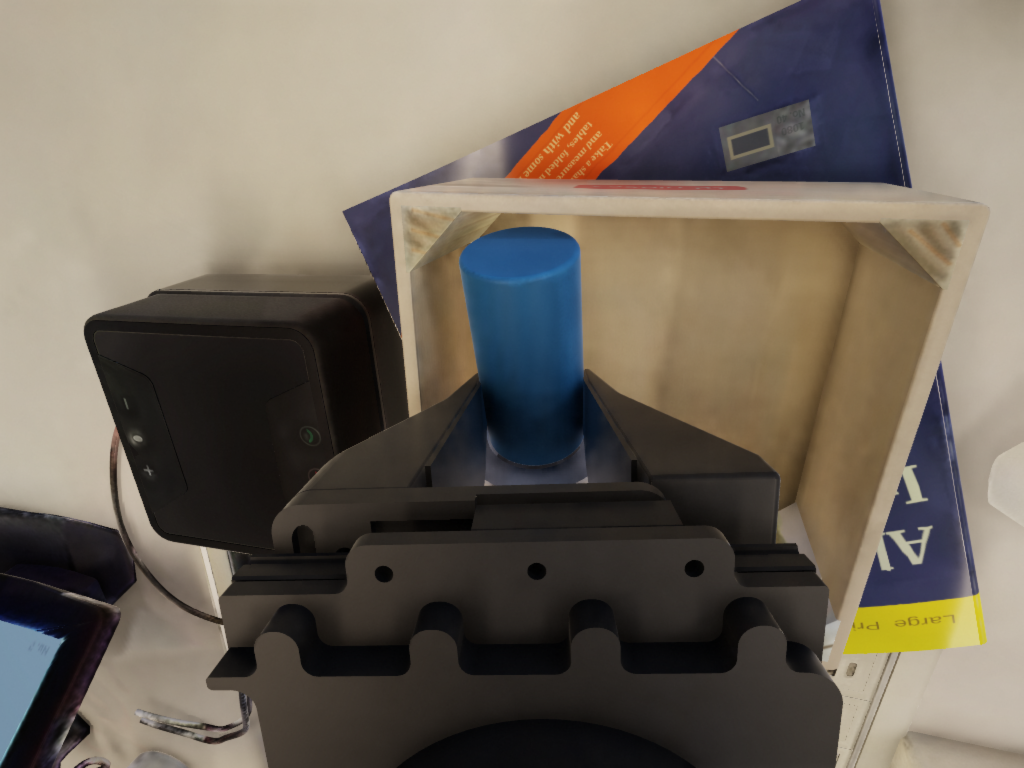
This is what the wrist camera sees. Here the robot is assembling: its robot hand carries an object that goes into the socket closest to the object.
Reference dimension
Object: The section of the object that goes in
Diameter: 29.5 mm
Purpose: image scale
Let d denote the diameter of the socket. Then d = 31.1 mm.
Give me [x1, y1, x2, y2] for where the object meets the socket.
[340, 200, 740, 600]
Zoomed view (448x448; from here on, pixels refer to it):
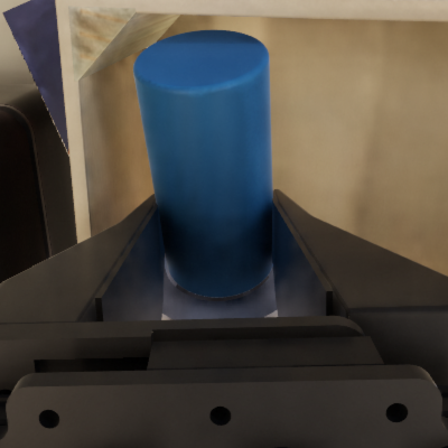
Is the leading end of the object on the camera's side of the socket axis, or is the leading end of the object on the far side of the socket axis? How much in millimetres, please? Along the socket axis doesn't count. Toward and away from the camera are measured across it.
3.1 mm to the camera's side
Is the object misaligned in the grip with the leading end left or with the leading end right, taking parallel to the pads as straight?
Right
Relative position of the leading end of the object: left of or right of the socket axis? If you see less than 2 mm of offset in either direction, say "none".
none
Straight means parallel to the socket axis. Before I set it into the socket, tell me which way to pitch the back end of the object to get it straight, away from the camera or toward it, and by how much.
Toward the camera by 3.7°
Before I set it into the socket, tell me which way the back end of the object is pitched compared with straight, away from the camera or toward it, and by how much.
Away from the camera by 3.7°
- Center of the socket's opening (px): [219, 257]
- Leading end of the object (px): [220, 259]
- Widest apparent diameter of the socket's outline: 111 px
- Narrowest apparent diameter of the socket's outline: 81 px
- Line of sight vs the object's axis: 46.7°
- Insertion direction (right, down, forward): [0.10, 0.74, 0.67]
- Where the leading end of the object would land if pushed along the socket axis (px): [221, 265]
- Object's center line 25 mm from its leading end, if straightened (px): [213, 191]
